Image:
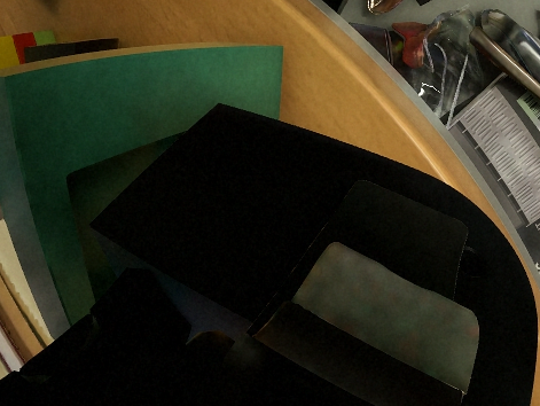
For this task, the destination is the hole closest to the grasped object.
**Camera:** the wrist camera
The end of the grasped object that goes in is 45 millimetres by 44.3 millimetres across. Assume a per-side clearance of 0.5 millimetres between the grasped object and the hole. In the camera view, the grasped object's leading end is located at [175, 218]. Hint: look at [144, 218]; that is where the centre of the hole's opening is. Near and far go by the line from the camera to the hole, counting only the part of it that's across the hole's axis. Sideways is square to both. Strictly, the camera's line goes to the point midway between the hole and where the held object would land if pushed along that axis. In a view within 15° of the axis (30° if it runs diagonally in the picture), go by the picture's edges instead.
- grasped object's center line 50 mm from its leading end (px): [365, 300]
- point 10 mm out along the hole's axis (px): [167, 230]
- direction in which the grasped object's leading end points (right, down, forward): [-0.86, -0.35, 0.37]
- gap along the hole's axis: 16.9 mm
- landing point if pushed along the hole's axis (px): [133, 198]
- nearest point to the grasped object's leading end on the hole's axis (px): [185, 239]
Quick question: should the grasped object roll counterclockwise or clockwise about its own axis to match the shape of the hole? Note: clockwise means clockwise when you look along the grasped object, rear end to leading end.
clockwise
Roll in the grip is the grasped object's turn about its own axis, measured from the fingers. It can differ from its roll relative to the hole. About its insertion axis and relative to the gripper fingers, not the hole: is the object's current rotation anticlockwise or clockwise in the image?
anticlockwise
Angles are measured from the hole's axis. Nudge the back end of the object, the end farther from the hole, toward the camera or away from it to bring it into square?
Toward the camera
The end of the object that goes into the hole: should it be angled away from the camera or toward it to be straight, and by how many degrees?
Away from the camera, 10°
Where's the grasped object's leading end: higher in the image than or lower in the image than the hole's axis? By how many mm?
higher, 3.9 mm
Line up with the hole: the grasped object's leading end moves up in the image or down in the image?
down
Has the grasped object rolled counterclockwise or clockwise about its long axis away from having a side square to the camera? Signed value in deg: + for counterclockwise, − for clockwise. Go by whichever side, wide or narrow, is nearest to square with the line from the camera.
-31
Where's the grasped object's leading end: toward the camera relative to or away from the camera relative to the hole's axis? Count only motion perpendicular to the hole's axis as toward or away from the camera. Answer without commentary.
toward
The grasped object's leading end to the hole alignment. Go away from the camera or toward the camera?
away
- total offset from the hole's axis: 8.7 mm
